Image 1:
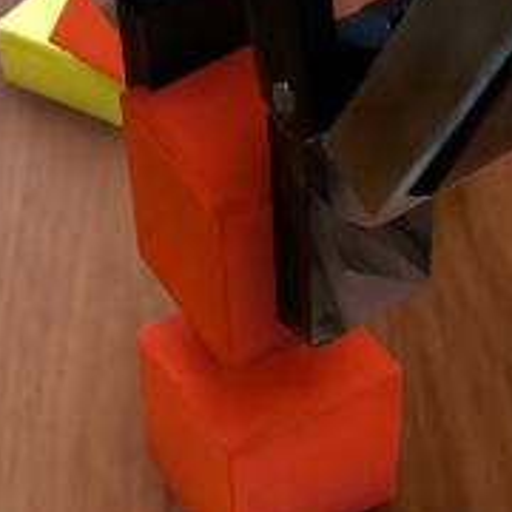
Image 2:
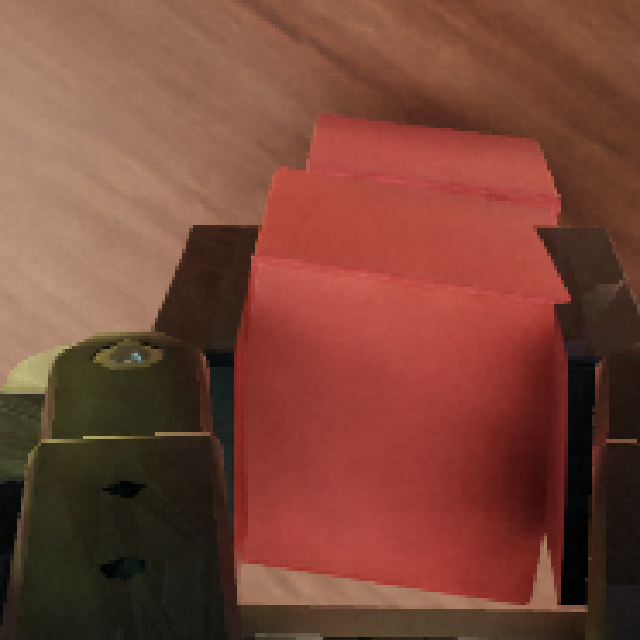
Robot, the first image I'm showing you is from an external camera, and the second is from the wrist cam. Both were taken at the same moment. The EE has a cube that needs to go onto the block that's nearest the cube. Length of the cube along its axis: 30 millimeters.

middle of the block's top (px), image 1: (265, 349)
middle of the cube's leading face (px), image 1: (269, 277)
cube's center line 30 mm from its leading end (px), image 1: (261, 114)
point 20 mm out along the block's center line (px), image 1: (261, 249)
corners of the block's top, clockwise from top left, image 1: (131, 330), (299, 256), (404, 368), (228, 453)
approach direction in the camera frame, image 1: [0.03, 0.71, 0.71]
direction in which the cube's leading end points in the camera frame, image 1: [0.04, 0.70, 0.71]
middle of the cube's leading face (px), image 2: (394, 317)
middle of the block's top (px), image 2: (416, 311)
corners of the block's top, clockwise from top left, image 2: (303, 166), (563, 198), (526, 452), (273, 421)
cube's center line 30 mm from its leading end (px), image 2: (396, 438)
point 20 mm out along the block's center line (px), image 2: (420, 378)
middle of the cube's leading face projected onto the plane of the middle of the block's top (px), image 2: (393, 284)
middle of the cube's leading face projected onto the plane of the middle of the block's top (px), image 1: (271, 329)
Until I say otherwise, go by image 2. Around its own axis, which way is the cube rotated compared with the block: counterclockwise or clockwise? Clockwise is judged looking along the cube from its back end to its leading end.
clockwise
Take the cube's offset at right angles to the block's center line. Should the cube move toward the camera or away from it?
away
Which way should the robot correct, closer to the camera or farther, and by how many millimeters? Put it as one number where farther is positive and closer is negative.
+3.3 mm
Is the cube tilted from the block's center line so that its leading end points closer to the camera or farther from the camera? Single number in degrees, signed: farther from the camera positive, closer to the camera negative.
-0.8
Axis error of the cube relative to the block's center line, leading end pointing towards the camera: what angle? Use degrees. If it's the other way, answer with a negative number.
0.8
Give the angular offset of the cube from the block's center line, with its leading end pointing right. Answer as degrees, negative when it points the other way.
0.1
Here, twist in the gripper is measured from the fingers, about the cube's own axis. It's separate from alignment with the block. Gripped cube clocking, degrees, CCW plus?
-8.2°
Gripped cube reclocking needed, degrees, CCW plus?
+8.2°
